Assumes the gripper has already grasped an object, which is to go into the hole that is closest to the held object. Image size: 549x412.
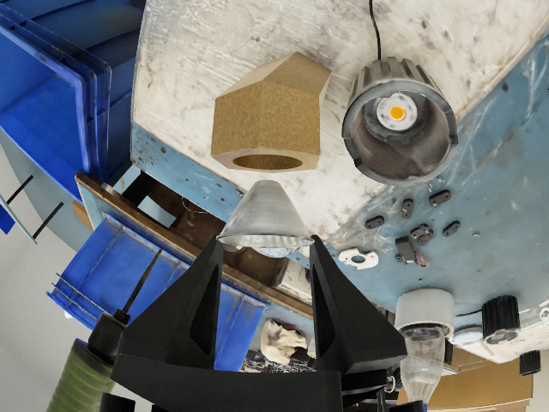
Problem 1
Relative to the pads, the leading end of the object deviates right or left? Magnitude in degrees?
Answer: right, 1°
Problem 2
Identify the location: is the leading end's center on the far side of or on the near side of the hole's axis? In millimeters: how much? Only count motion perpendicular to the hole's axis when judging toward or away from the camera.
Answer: Unclear from this view: somewhere between 2.0 mm to the near side and 9.0 mm to the far side. I'd look again from closer, or from another side.
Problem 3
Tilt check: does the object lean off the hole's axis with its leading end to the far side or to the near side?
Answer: far side
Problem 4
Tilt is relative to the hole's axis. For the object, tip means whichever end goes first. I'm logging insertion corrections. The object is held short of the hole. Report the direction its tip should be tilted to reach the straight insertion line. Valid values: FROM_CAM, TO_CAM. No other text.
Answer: TO_CAM
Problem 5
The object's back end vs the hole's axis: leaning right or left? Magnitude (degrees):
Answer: left, 1°
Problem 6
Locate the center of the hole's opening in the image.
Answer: [267, 163]
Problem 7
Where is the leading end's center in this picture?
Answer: [267, 184]
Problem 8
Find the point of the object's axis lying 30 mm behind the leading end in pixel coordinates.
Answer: [265, 240]
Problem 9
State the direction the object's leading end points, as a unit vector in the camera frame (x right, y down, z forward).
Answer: [0.03, -0.96, 0.27]
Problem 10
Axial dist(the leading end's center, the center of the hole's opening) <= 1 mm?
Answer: no
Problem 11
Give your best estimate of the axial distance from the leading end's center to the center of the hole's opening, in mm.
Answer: 11.3 mm
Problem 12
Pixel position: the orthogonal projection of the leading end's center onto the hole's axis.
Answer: [267, 184]
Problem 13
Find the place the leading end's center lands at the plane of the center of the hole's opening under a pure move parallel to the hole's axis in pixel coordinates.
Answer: [267, 163]
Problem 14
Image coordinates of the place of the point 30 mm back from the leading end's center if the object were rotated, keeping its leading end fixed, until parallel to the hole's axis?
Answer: [265, 241]
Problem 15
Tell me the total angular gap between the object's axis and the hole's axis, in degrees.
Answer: 12°
